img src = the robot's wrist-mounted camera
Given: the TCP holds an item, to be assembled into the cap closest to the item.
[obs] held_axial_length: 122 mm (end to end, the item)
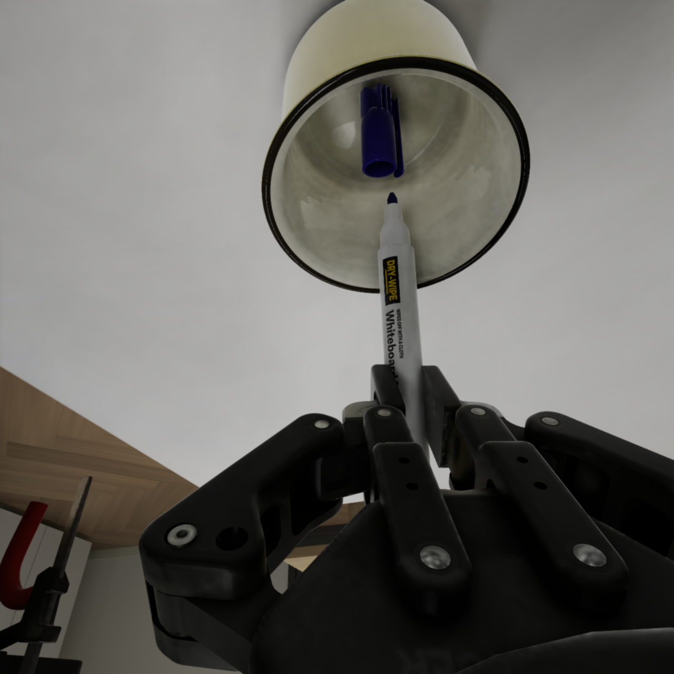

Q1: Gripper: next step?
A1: Swing the item's tail end 7 degrees away from the camera, pivoting on its leading end. Shift the item 4.8 mm left and 2.5 mm away from the camera. Then slide it straight in.
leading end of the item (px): (391, 192)
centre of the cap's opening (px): (379, 168)
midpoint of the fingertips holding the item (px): (403, 387)
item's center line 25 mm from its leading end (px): (395, 244)
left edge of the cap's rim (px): (364, 170)
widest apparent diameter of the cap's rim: 30 px
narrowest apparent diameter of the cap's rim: 16 px
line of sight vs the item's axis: 56 degrees
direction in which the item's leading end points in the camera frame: [-0.02, -0.96, 0.28]
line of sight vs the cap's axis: 60 degrees
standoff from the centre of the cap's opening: 13.1 mm
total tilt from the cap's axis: 7 degrees
